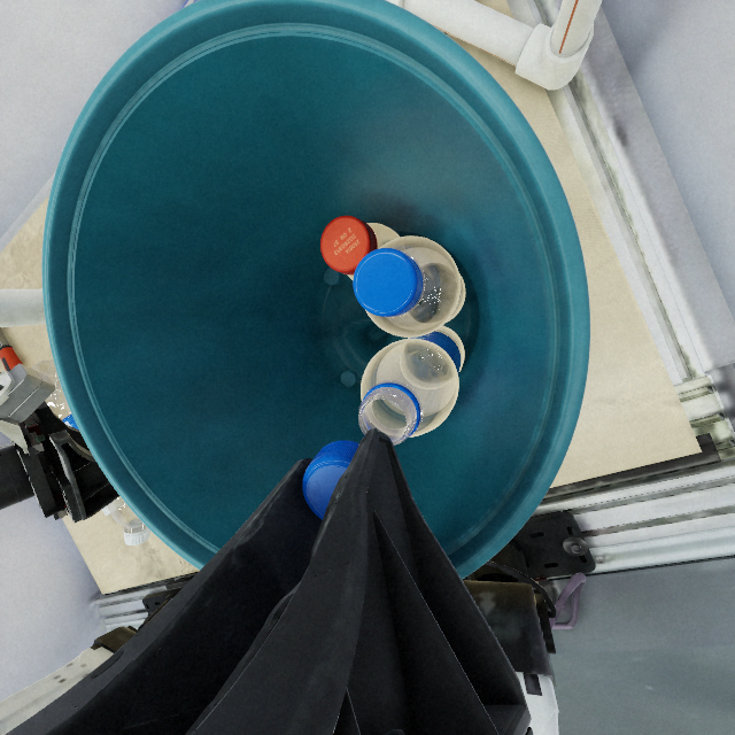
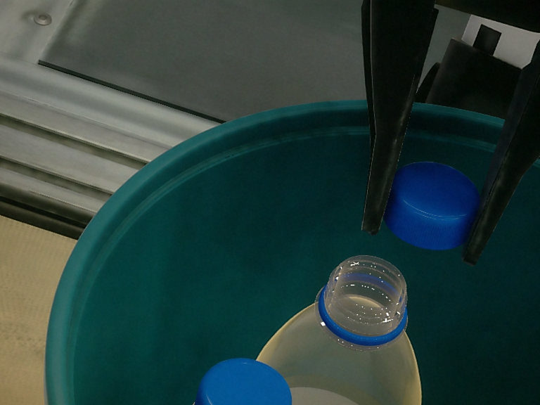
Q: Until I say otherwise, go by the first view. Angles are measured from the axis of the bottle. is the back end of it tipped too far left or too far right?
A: right
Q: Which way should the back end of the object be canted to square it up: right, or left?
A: It should be canted left.
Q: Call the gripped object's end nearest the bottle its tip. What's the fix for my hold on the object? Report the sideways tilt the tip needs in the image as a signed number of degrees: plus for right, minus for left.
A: 3°
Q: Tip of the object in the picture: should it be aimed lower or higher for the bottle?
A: lower
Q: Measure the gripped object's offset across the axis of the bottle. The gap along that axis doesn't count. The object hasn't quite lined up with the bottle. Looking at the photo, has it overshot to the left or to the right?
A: It has overshot to the left.
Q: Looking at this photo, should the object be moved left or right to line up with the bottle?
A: It should be moved right.
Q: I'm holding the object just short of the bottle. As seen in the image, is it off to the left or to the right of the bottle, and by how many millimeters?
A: To the left, 6.2 mm
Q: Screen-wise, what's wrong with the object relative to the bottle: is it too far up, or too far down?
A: It's too far down on the screen.
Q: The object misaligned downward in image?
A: Yes
